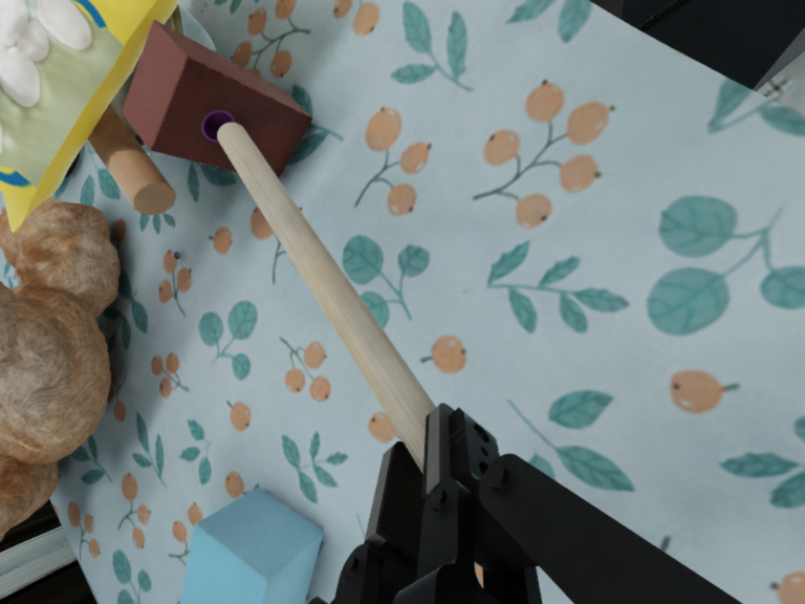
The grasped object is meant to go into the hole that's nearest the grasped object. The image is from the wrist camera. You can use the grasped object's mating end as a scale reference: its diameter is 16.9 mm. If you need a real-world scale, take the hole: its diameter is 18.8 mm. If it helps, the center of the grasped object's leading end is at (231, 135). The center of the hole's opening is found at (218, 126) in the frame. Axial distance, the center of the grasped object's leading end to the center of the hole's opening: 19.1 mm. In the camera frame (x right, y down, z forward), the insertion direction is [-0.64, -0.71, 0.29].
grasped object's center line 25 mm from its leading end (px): (246, 158)
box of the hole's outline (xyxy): [203, 112, 233, 140]
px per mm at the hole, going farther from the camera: 1.5
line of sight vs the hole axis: 40°
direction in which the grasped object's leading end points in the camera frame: [-0.54, -0.72, 0.44]
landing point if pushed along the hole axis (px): (215, 117)
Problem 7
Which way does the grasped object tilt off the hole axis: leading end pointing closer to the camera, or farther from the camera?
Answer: farther
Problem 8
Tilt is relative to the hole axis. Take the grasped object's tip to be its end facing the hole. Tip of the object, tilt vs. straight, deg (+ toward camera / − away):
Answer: -9°
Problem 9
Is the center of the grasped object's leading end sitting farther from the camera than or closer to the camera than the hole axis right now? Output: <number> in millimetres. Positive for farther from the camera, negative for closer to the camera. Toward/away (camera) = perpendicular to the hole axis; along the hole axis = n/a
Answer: -6.2
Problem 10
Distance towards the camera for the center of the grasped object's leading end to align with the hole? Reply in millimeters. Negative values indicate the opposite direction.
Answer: -6.2
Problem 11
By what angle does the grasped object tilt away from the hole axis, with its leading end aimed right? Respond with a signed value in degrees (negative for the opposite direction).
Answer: 5
